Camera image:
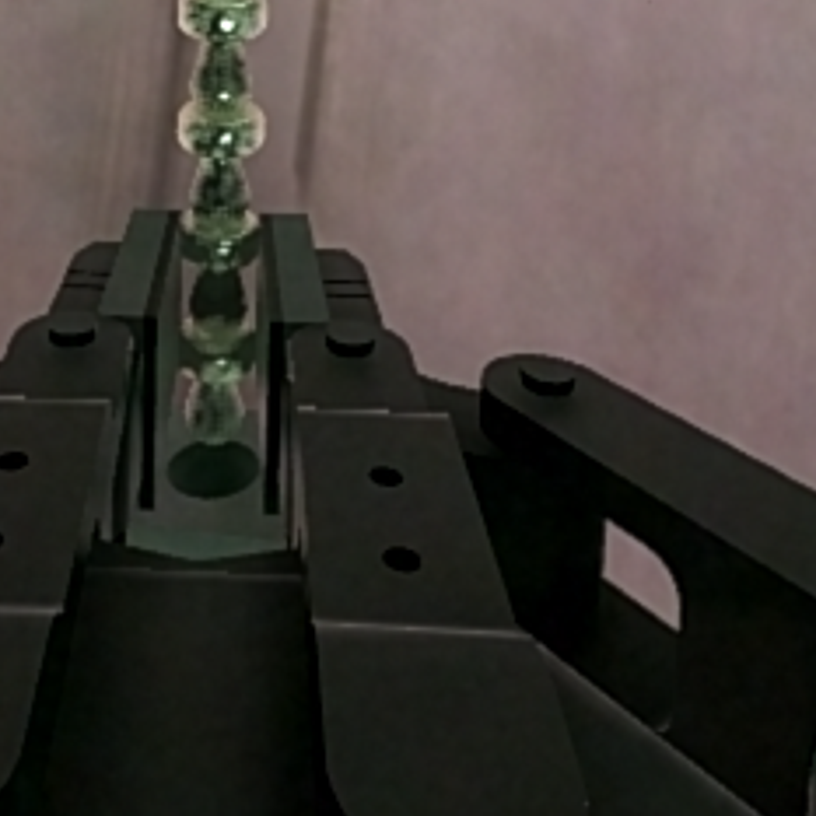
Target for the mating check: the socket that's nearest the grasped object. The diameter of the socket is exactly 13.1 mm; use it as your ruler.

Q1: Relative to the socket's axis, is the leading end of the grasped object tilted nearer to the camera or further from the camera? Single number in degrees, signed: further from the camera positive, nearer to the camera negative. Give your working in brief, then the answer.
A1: If it were straight, the grasped object would be seen about 57° from end-on
It's seen about 53° from end-on
Its tail end leans 57 - 53 = 4° nearer to the camera, so its leading end points further from the camera
Final answer: 4
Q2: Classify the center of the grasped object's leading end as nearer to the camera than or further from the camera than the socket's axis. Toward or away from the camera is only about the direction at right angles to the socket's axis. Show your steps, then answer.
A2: Leading end at [213, 431], socket at [213, 467]
Gap along the axis ≈ 2.2 mm
Pushed straight in, it lands at [214, 445]
Its miss has a component of 22.4 px further from the camera
Scale that way ≈ 4.46 px/mm
Offset = 22.4 / 4.46 = 5.0 mm
Final answer: Further
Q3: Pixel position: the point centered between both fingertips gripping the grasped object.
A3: [218, 299]
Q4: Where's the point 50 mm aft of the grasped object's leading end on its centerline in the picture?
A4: [219, 100]
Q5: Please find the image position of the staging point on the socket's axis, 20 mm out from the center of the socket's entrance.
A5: [202, 333]
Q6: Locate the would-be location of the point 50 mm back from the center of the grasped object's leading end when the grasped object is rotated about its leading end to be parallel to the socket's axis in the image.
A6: [187, 93]
